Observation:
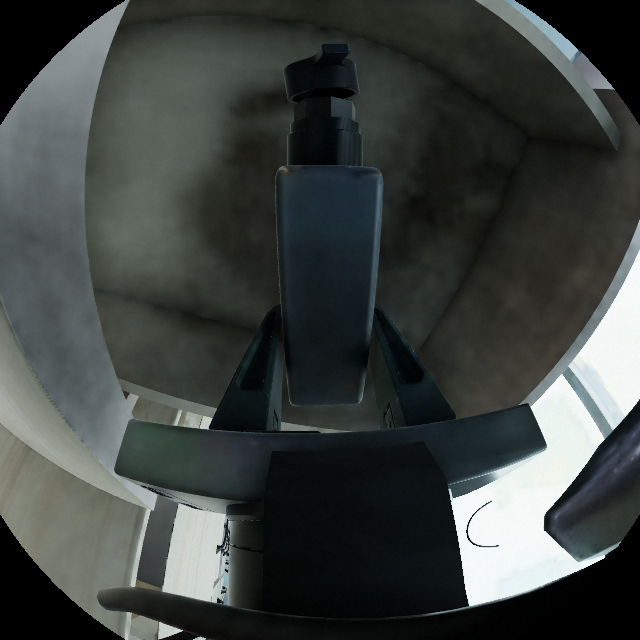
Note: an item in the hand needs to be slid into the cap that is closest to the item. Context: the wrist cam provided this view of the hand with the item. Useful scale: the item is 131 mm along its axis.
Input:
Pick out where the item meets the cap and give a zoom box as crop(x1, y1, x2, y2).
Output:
crop(200, 60, 470, 330)
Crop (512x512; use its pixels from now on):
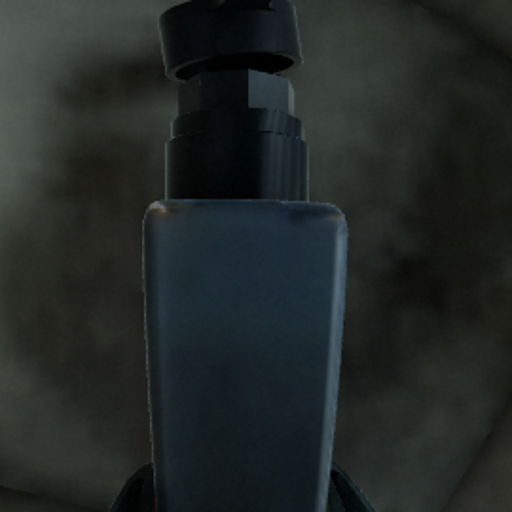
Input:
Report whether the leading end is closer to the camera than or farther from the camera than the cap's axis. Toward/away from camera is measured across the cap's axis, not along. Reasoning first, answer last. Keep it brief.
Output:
Leading end at [237, 87], cap at [234, 68]
Gap along the axis ≈ 5.7 mm
Pushed straight in, it lands at [234, 64]
Its miss has a component of 3.9 px closer to the camera
Scale that way ≈ 0.98 px/mm
Offset = 3.9 / 0.98 = 4.0 mm
=> closer
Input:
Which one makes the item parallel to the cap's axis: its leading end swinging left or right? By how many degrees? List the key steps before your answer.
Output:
Leading end at [237, 87]
50 mm back along its center line: [236, 300]
If it were straight, that would be at [262, 294]
The difference has a component of 26.0 px left
At about 4.35 px/mm, that's 26.0 / 4.35 = 6.0 mm
Its back end leans asin(6.0 / 50) = 7° that way, so its leading end points right
=> 7° left
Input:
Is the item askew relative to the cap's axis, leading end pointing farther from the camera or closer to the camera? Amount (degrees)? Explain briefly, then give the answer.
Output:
If it were straight, the item would be seen about 78° from end-on
It's seen about 71° from end-on
Its back end leans 78 - 71 = 7° closer to the camera, so its leading end points farther from the camera
=> 7° farther
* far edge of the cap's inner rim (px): [236, 79]
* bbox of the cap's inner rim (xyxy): [176, 53, 294, 81]
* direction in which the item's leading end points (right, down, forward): [0.00, -0.88, -0.48]
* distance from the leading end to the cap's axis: 4.0 mm
